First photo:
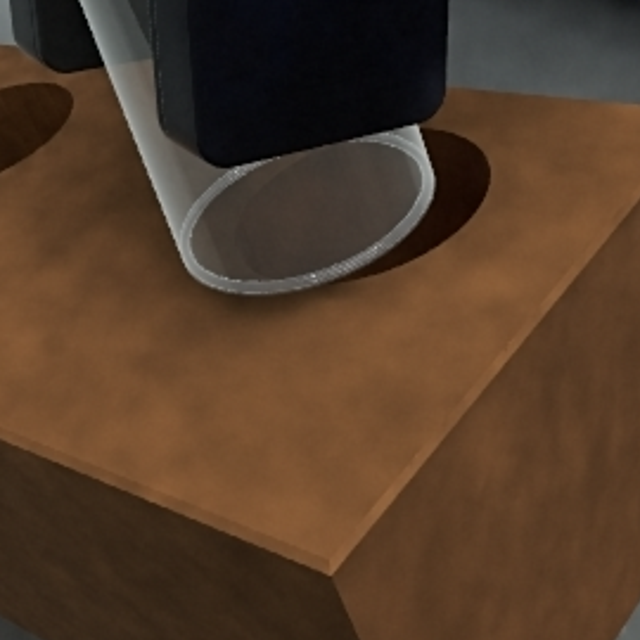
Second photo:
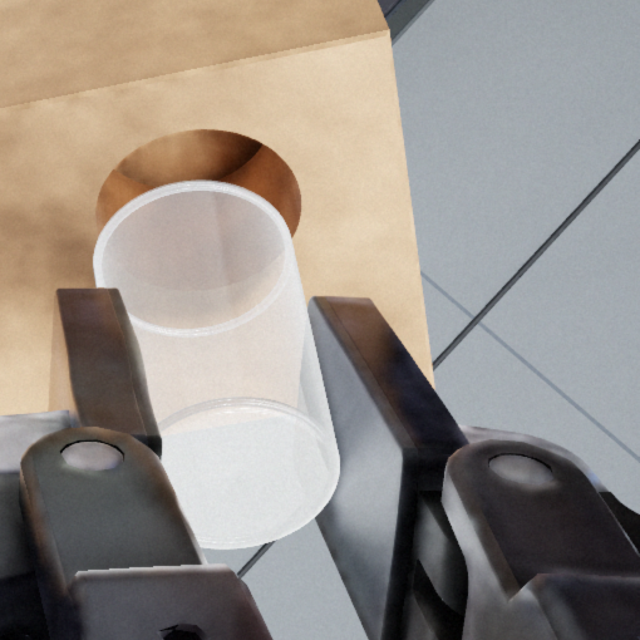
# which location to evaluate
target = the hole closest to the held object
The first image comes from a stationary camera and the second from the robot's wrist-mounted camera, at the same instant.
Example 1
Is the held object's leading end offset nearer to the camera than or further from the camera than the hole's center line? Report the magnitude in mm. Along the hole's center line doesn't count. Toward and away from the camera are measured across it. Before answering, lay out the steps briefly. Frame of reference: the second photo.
The second photo: leading end at [192, 259], hole at [198, 213]
The first photo: leading end at [306, 211], hole at [360, 201]
Let g be the gap along the axis, d the offset away from the second photo's camera, and s the offset to the right in the second photo
s ≈ -1.6 mm
In the second photo it looks 5.4 mm out along the axis: 0.64 g + 0.77 d + 0.01 s = 5.4
In the first photo it looks 0.7 mm out along the axis: 0.86 g - 0.34 d - 0.39 s = 0.7
Solving: g = 2.2 mm, d = 5.2 mm
Answer: further, 5.2 mm
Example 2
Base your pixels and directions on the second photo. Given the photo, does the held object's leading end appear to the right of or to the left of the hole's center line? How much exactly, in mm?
left, 1.6 mm
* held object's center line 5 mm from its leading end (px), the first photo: [289, 166]
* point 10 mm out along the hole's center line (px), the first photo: [328, 109]
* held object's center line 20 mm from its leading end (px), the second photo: [214, 379]
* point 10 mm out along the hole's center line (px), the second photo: [207, 268]
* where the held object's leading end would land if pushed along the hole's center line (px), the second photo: [190, 247]
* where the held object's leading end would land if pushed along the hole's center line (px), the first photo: [313, 230]
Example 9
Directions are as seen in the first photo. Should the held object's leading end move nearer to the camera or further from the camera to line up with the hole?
further
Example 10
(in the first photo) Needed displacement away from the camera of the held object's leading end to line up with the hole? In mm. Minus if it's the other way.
2.1
